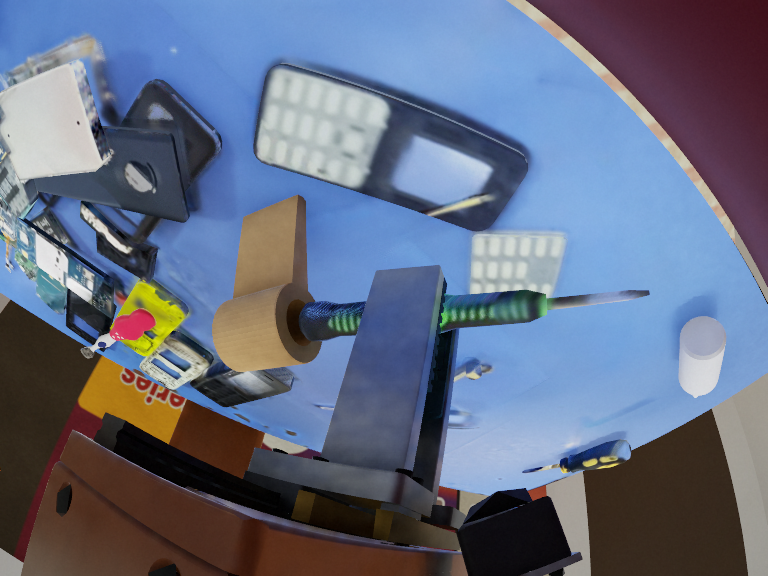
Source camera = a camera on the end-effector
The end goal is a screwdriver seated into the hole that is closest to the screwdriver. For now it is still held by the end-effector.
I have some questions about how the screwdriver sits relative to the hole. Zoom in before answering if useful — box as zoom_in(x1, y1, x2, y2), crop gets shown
zoom_in(270, 280, 370, 380)
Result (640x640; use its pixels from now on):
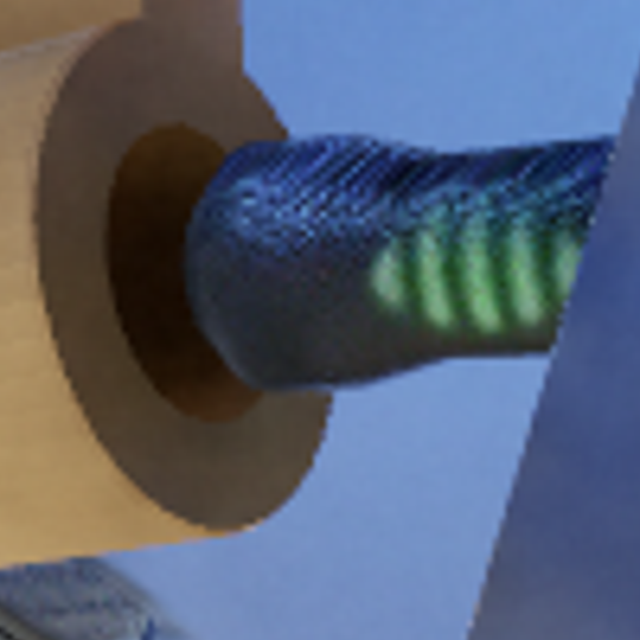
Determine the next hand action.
Swing the screwdriver's tail end 7° toward the top of the picture, pivoting on its leading end. Then guide it straight in.
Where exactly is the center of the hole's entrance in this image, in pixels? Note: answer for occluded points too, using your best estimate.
(198, 272)
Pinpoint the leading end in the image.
(231, 269)
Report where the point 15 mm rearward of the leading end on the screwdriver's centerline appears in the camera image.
(437, 256)
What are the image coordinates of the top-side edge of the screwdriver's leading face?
(219, 162)
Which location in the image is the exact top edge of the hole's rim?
(167, 122)
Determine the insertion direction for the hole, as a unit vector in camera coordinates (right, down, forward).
[-0.91, 0.21, 0.36]
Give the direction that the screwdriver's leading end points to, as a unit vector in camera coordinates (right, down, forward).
[-0.93, 0.09, 0.36]
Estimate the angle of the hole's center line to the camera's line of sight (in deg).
56
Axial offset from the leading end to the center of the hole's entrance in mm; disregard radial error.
2 mm
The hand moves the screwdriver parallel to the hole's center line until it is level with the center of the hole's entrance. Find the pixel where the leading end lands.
(203, 274)
